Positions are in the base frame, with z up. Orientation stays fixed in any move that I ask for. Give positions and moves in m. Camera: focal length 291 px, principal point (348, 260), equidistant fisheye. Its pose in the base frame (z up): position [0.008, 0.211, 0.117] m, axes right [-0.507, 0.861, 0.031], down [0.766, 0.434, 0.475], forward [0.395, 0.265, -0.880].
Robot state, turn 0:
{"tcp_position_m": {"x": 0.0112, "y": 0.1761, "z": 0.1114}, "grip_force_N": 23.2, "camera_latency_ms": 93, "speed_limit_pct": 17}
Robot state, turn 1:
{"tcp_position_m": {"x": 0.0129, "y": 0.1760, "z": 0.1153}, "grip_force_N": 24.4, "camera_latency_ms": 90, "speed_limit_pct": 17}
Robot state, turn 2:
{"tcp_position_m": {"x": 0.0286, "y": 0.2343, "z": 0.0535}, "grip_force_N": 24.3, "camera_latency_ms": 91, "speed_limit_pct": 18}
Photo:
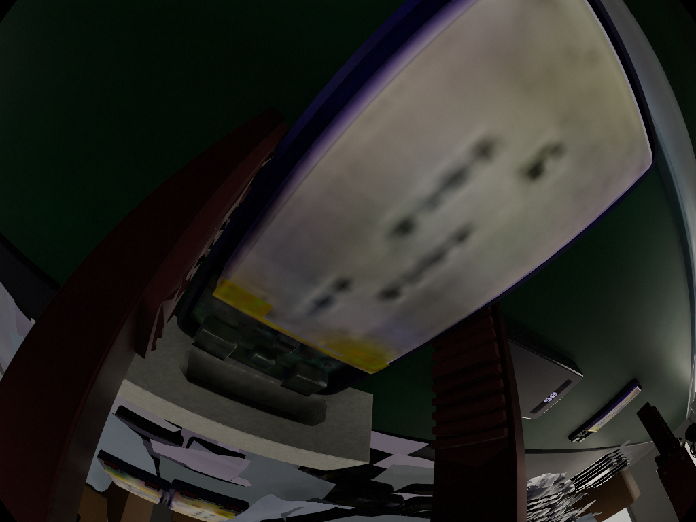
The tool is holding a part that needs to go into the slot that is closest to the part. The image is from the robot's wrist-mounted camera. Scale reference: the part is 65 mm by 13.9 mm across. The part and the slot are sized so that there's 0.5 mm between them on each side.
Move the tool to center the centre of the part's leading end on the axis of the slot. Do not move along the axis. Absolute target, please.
{"x": 0.0297, "y": 0.2403, "z": 0.0580}
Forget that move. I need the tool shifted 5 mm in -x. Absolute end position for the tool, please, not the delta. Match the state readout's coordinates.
{"x": 0.0236, "y": 0.2343, "z": 0.0535}
